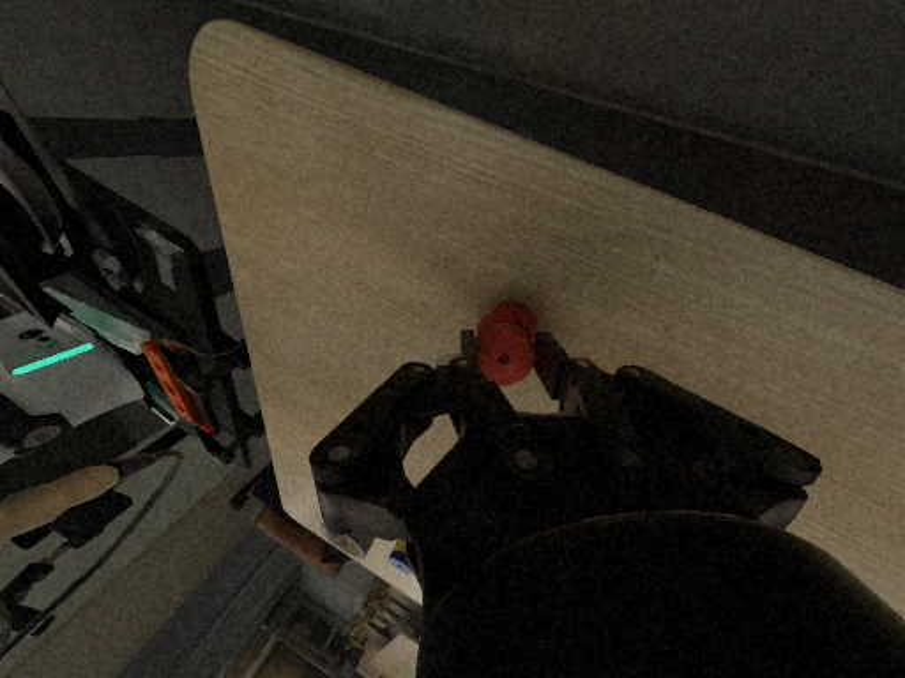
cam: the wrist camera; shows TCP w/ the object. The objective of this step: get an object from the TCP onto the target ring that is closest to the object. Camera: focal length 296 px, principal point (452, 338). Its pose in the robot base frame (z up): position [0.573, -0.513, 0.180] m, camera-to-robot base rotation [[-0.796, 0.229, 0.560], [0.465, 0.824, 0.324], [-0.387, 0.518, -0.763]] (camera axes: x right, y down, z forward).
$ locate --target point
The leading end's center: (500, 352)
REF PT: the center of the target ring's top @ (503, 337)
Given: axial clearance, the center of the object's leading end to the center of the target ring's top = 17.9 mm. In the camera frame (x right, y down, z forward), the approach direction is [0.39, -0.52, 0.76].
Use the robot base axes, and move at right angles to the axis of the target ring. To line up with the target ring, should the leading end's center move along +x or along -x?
+x

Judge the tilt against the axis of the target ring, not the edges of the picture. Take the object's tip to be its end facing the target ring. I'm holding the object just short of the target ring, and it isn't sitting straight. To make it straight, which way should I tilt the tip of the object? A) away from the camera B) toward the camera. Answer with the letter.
B

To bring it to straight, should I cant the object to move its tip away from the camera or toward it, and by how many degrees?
Tip toward the camera, 22°

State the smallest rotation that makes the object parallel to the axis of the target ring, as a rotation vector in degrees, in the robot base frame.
[-1, 28, 0]

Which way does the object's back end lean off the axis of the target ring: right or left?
Right

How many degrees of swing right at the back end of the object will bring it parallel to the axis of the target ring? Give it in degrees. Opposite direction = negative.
-18

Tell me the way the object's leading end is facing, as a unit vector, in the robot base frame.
[0.47, 0.01, -0.88]

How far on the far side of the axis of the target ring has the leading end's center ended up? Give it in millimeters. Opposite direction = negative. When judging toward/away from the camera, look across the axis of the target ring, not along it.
-2.1

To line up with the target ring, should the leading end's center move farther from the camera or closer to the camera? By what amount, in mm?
2.1 mm farther

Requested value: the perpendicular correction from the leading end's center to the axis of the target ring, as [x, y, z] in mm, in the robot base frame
[3.3, -0.4, 0.0]
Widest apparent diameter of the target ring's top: 57 px
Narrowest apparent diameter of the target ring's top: 46 px
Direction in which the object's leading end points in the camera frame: [-0.03, -0.34, 0.94]
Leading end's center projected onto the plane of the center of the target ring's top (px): (508, 336)
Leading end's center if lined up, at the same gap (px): (495, 352)
